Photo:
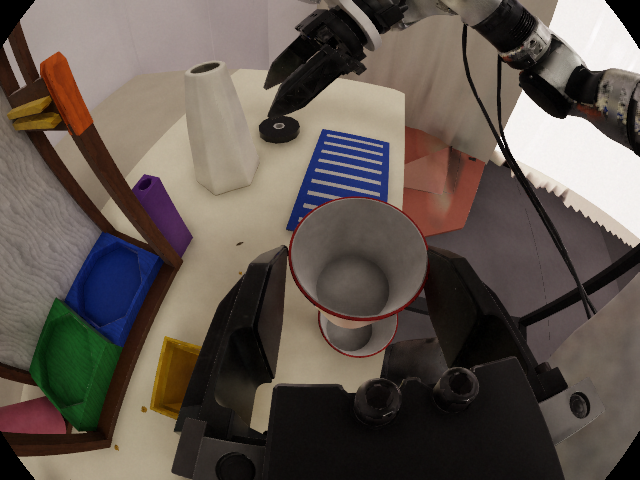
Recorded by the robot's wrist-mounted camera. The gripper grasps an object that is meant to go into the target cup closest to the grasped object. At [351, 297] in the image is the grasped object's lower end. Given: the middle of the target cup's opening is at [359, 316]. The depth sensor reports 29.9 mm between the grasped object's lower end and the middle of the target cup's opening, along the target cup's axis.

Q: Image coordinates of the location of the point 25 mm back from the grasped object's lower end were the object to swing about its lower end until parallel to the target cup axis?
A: [360, 279]
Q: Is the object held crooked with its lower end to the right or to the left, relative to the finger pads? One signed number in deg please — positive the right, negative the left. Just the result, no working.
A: 0
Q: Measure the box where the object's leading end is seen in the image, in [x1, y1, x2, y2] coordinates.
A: [318, 268, 383, 329]
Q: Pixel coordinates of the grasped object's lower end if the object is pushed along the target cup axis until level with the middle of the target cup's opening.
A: [342, 312]
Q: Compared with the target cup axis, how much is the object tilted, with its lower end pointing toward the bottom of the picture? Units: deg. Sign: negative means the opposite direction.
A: 2
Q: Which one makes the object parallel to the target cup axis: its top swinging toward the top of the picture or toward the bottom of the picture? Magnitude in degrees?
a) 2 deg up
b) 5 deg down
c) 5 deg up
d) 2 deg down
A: d
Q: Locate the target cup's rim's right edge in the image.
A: [396, 315]
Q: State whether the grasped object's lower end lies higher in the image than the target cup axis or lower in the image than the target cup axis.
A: higher
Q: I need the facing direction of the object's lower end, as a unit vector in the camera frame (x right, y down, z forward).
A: [0.03, 0.55, 0.84]
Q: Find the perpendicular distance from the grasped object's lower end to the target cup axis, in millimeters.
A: 11.3 mm
